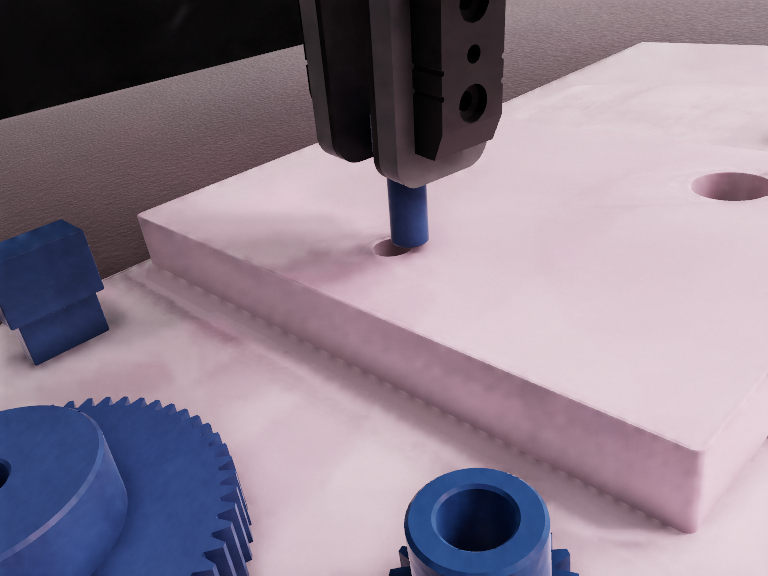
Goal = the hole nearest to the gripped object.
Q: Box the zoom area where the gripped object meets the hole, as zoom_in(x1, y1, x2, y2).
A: zoom_in(330, 170, 470, 310)
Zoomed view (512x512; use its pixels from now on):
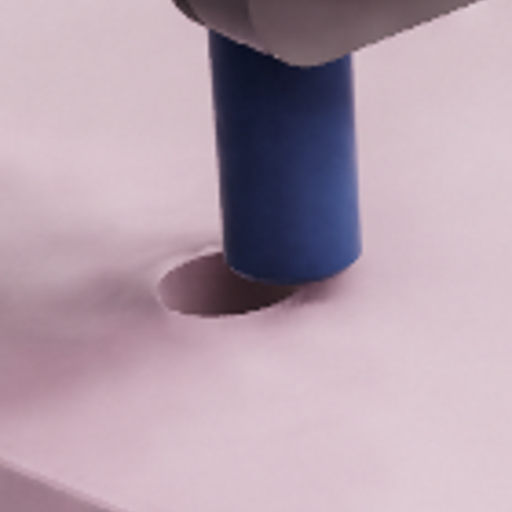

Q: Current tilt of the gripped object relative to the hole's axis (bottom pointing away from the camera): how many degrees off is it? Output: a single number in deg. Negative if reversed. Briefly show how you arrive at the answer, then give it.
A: If it were straight, the gripped object would be seen about 65° from end-on
It's seen about 67° from end-on
Its tail end leans 67 - 65 = 2° away from the camera, so its bottom points toward the camera
Answer: -2

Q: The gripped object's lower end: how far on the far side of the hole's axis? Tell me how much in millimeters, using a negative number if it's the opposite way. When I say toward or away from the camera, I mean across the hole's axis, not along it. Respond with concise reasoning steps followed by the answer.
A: Bottom at [293, 260], hole at [231, 280]
Gap along the axis ≈ 1.2 mm
Pushed straight in, it lands at [296, 280]
Its miss has a component of 8.8 px toward the camera
Scale that way ≈ 7.57 px/mm
Offset = 8.8 / 7.57 = 1.2 mm
Answer: -1.2

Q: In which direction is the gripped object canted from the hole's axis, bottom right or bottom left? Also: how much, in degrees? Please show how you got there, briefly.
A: Bottom at [293, 260]
10 mm back along its center line: [283, 90]
If it were straight, that would be at [272, 93]
The difference has a component of 11.4 px right
At about 18.46 px/mm, that's 11.4 / 18.46 = 0.6 mm
Its tail end leans asin(0.6 / 10) = 3° that way, so its bottom points left
Answer: left, 3 deg
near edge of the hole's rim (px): [234, 312]
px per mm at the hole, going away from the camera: 7.5
